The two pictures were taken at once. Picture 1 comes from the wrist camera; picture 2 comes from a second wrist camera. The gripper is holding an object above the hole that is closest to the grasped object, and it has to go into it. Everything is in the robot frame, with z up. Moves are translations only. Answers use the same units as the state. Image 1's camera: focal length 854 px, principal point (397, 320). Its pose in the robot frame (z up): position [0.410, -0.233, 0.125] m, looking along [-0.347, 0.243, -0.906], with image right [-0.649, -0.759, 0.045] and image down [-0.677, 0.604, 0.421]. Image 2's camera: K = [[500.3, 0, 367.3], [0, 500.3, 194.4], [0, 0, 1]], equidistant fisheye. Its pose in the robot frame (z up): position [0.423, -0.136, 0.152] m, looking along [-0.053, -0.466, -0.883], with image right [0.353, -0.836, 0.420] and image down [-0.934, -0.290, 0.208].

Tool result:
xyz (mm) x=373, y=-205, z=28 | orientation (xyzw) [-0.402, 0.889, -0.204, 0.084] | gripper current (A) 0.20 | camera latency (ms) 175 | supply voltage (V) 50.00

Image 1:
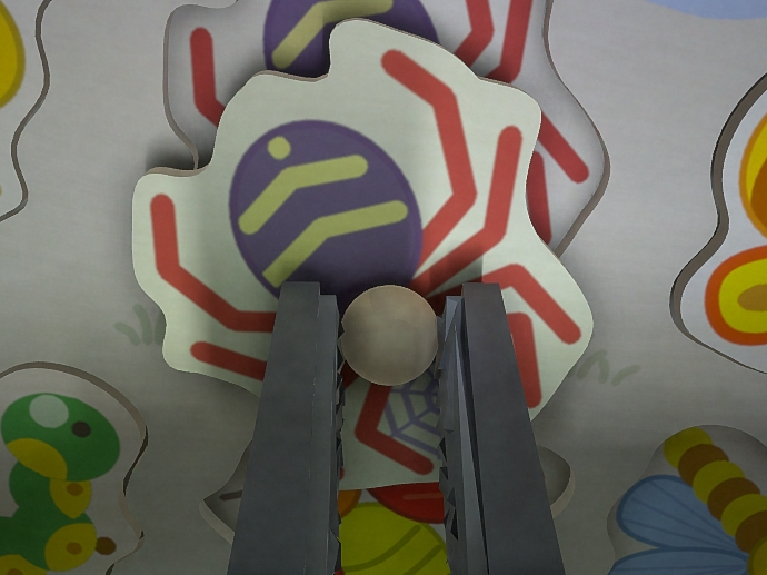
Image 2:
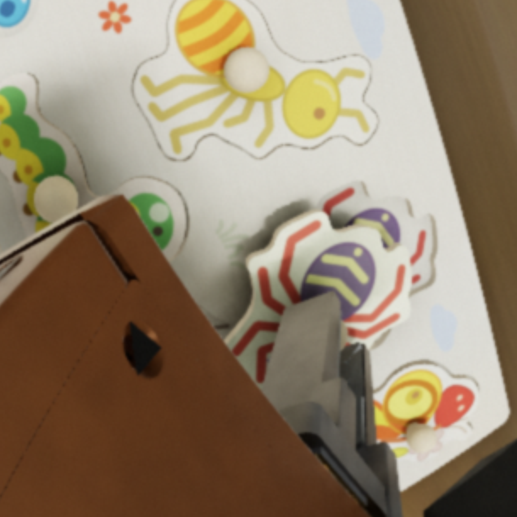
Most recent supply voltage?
50.00 V
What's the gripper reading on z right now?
28
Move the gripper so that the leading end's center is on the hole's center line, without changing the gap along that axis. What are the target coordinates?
x=384, y=-219, z=28
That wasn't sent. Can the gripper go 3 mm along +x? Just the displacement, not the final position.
x=3, y=0, z=0
